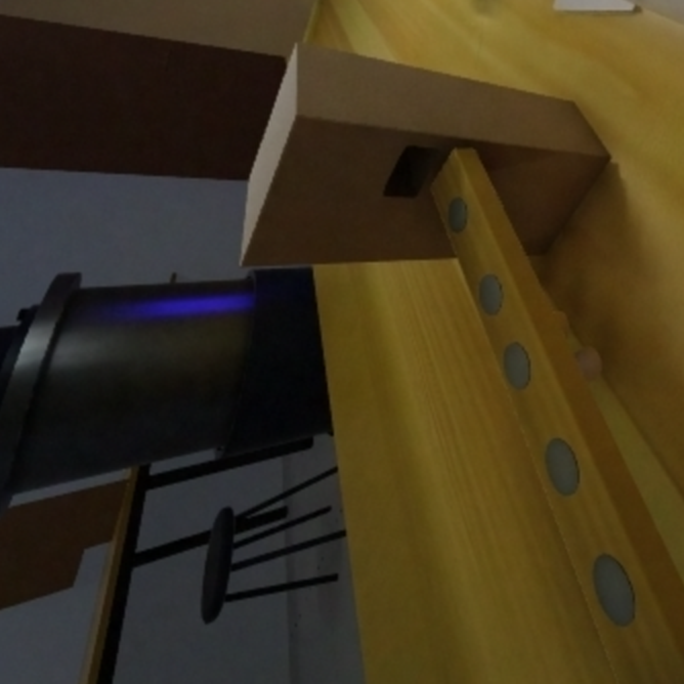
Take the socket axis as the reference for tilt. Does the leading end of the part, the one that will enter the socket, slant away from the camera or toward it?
toward
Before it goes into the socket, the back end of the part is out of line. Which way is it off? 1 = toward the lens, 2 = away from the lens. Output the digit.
2
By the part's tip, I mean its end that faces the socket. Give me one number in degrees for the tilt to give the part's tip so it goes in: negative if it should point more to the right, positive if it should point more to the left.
-4.3°
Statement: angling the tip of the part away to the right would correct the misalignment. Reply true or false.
true
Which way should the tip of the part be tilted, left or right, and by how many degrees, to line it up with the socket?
Right, 4.3 degrees
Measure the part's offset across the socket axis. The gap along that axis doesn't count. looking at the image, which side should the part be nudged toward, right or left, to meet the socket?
left
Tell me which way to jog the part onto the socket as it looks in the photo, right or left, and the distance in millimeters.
Left, 12.0 millimeters
